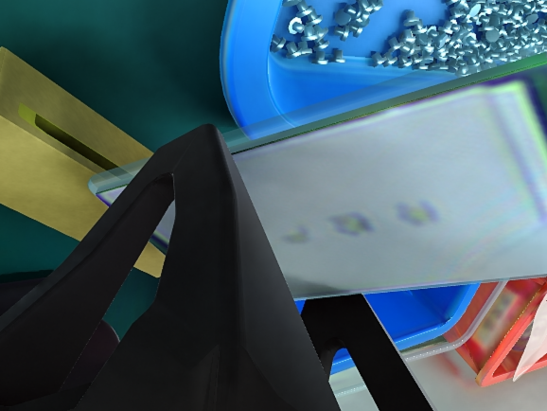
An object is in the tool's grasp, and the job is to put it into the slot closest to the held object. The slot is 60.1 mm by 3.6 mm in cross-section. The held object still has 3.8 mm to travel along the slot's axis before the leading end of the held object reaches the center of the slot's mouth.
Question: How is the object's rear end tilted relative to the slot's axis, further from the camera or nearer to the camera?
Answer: Nearer
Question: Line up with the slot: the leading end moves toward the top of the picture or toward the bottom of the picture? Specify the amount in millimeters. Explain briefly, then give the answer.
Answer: Leading end at (162, 250), slot at (125, 176)
Gap along the axis ≈ 3.8 mm
Pushed straight in, it lands at (151, 254)
Its miss has a component of 82.4 px toward the bottom of the picture
Scale that way ≈ 3.69 px/mm
Offset = 82.4 / 3.69 = 22.3 mm
Final answer: 22.3 mm up
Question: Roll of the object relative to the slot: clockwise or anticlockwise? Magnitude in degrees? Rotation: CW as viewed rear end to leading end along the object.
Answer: 14° clockwise
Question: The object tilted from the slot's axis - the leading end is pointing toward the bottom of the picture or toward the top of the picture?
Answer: Up
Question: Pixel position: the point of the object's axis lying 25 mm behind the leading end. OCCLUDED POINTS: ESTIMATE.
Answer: (236, 236)
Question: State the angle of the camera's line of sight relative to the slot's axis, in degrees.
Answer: 53
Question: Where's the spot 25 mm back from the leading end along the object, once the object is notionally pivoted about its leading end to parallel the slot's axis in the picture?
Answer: (240, 221)
